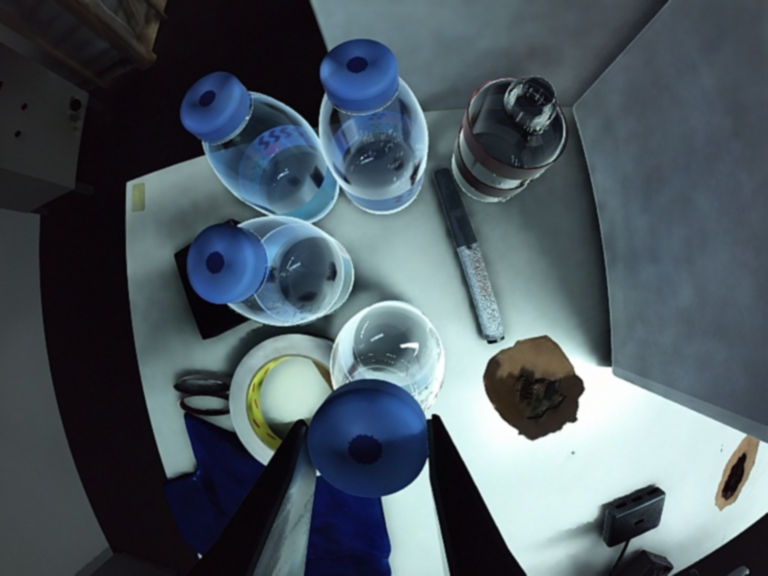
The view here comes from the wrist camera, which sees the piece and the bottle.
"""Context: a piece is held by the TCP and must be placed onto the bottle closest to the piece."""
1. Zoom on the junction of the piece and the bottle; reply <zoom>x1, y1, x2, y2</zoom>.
<zoom>280, 280, 480, 480</zoom>
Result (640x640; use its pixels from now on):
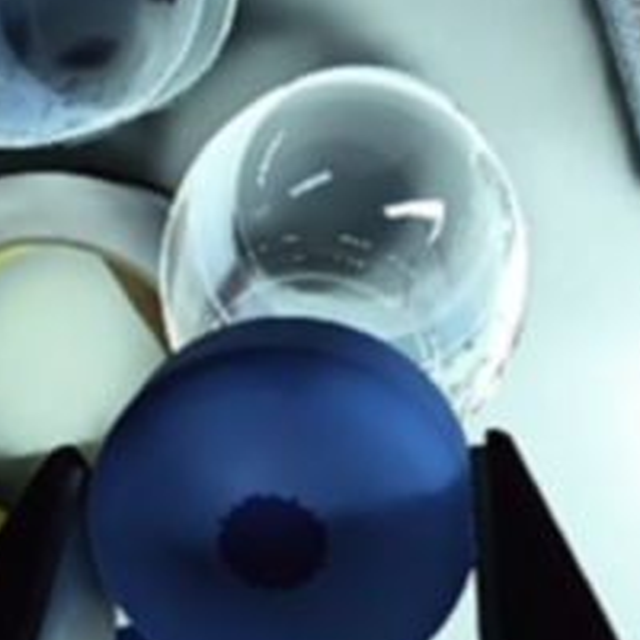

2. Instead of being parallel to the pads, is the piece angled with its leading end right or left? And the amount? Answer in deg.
0 degrees

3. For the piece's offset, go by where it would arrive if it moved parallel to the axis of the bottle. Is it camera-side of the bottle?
Yes.

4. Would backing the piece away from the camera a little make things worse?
No

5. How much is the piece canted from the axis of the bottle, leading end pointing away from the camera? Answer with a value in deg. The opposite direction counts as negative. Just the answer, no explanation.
0
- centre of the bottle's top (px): (319, 364)
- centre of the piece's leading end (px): (293, 482)
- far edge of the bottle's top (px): (289, 480)
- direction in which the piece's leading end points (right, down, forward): [0.08, 0.00, 1.00]
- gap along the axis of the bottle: 41 mm
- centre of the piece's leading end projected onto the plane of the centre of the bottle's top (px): (325, 352)
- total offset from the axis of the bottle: 2 mm
